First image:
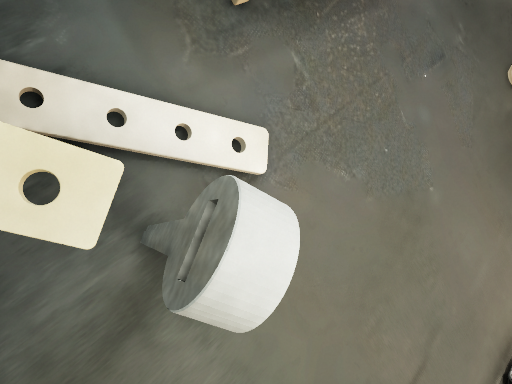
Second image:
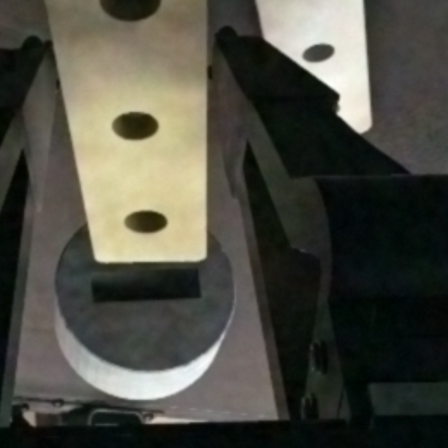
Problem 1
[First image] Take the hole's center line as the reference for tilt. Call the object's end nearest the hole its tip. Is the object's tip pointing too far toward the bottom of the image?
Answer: No
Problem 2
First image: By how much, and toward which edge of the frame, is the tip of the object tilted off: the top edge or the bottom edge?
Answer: 8° toward the top edge
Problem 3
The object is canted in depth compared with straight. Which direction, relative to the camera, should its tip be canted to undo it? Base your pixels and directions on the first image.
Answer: Away from the camera
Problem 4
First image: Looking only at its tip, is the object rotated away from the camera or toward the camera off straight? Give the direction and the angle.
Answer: Toward the camera, 5°
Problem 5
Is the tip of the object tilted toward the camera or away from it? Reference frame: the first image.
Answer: toward
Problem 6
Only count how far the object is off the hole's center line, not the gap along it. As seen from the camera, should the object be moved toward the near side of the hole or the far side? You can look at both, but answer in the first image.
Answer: far
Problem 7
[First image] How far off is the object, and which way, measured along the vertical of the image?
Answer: 1.3 mm toward the bottom
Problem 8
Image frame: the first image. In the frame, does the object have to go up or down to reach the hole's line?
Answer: It has to go up in the frame.
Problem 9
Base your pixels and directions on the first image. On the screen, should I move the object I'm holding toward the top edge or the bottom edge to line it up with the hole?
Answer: top
